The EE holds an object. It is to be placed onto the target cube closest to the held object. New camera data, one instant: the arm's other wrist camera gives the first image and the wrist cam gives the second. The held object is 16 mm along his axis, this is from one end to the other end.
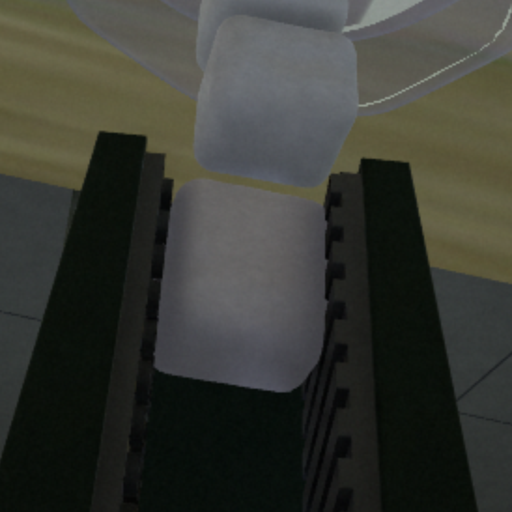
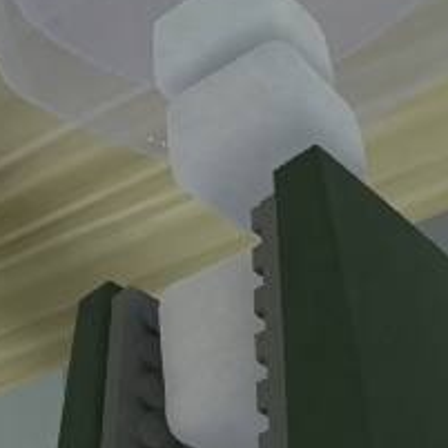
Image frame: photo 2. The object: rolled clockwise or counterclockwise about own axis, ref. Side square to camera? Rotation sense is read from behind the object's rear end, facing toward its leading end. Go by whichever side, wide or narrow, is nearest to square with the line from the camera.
Counterclockwise
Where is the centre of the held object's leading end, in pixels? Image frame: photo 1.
[245, 213]
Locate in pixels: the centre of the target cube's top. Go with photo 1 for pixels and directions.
[273, 148]
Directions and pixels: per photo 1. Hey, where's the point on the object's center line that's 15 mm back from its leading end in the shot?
[237, 350]
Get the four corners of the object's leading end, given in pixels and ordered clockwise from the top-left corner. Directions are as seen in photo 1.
[184, 164], [336, 194], [302, 257], [159, 231]
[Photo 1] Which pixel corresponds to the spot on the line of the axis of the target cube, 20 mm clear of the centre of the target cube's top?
[268, 314]
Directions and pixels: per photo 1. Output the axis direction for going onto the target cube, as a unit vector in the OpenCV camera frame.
[0.05, -0.70, 0.71]
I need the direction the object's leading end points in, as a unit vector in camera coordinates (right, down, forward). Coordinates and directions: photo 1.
[0.06, -0.69, 0.72]
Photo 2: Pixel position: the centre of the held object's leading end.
[253, 278]
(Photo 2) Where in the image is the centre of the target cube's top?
[275, 189]
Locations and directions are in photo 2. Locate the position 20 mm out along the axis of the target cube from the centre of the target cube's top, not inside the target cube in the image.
[305, 365]
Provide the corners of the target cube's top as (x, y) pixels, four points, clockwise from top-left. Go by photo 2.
[171, 188], [297, 118], [373, 192], [256, 249]
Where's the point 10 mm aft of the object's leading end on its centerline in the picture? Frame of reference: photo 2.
[266, 372]
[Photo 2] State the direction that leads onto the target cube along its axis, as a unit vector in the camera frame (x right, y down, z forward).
[-0.09, -0.89, 0.45]
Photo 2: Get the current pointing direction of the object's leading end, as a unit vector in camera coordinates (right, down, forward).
[-0.08, -0.89, 0.45]
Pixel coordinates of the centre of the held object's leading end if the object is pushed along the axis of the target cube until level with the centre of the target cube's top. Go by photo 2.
[241, 195]
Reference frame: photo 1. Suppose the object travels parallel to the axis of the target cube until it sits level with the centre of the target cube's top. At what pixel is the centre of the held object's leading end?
[249, 134]
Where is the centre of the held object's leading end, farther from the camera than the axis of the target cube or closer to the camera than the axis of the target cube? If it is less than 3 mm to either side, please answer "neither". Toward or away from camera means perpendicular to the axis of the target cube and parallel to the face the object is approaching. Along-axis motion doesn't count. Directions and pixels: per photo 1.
neither
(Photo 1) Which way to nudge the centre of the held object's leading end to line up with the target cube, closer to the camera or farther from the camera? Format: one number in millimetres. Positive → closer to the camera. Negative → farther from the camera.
-2.3
